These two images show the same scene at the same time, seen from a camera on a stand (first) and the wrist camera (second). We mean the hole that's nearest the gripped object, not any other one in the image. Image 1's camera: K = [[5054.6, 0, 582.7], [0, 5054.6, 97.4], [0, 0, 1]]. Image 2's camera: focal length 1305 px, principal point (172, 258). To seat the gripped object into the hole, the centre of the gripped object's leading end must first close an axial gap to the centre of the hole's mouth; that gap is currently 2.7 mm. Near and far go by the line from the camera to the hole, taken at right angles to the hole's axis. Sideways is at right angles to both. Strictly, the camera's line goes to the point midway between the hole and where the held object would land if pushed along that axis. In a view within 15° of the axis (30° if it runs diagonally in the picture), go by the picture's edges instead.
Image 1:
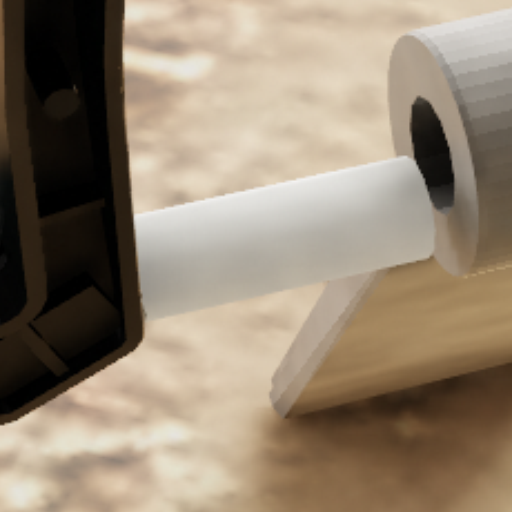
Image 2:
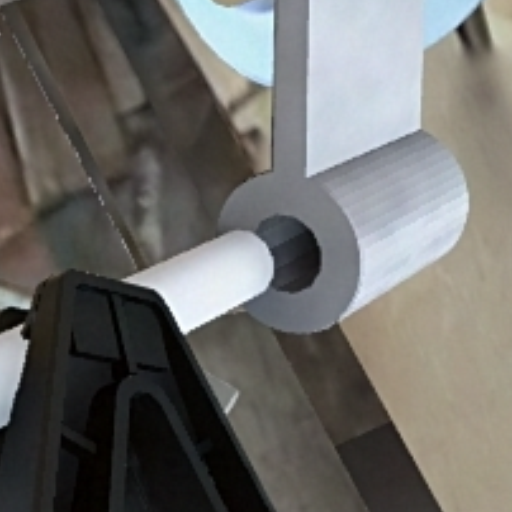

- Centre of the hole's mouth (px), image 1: (432, 155)
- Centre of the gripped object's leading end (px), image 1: (417, 206)
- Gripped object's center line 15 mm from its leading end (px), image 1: (230, 248)
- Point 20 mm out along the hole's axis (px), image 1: (185, 213)
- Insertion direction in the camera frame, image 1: [0.92, -0.21, 0.33]
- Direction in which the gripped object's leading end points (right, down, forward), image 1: [0.93, -0.20, 0.31]
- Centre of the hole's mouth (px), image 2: (285, 254)
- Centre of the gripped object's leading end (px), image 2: (243, 263)
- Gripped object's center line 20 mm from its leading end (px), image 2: (144, 311)
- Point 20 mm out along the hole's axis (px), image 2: (188, 303)
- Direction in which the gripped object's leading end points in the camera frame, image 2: [0.55, -0.24, 0.80]
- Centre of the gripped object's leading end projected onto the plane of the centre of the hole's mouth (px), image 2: (255, 257)
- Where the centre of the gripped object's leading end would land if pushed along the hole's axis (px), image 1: (450, 198)
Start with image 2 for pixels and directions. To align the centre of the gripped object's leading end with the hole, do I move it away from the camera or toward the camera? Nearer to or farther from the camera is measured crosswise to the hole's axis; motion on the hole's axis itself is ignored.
Toward
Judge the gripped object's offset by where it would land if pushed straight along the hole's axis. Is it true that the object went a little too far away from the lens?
Yes
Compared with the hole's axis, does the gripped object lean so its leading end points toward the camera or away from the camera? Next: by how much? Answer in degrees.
1° away
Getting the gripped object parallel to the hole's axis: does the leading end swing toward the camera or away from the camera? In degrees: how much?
1° toward
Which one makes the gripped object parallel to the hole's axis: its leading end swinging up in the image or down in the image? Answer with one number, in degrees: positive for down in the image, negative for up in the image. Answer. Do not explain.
0
